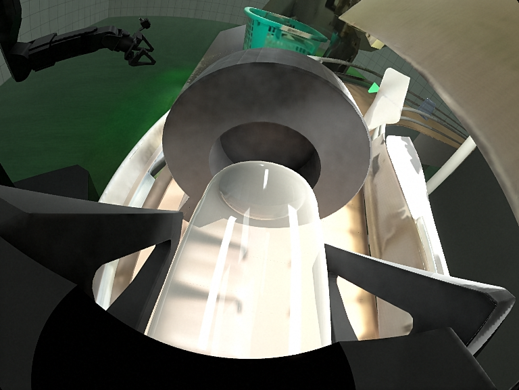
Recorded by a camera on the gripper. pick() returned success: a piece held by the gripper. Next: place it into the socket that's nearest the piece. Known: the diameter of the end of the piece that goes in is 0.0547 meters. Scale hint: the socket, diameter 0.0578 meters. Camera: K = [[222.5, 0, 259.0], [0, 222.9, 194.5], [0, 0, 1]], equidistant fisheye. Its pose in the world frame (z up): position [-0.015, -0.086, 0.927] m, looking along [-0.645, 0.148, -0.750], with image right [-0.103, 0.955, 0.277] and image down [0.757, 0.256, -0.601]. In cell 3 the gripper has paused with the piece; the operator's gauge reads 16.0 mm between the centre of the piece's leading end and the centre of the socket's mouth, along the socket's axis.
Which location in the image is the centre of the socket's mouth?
x=263, y=170
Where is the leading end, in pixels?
x=261, y=194
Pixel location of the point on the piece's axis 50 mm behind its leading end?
x=245, y=305
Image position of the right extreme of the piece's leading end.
x=310, y=201
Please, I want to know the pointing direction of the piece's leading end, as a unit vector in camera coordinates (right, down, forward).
[0.12, -0.79, 0.60]
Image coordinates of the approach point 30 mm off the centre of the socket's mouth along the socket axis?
x=257, y=219
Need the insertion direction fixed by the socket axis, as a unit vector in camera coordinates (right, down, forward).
[0.10, -0.76, 0.65]
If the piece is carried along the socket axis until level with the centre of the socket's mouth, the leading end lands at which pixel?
x=264, y=171
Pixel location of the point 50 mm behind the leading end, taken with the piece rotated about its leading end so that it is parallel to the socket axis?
x=247, y=304
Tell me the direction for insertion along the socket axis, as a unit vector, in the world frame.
[-1.00, 0.00, 0.00]
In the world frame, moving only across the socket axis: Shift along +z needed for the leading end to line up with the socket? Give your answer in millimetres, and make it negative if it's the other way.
0.0
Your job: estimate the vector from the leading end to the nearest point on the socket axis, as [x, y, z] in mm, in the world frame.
[0.0, -0.5, 0.0]
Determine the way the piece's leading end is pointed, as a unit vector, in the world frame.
[-1.00, 0.00, 0.06]
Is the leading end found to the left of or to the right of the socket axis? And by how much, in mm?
Right, 0.5 mm
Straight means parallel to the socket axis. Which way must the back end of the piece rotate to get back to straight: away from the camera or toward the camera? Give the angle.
Toward the camera, 3.3°
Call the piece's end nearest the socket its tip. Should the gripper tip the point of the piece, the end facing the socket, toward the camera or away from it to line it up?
Away from it
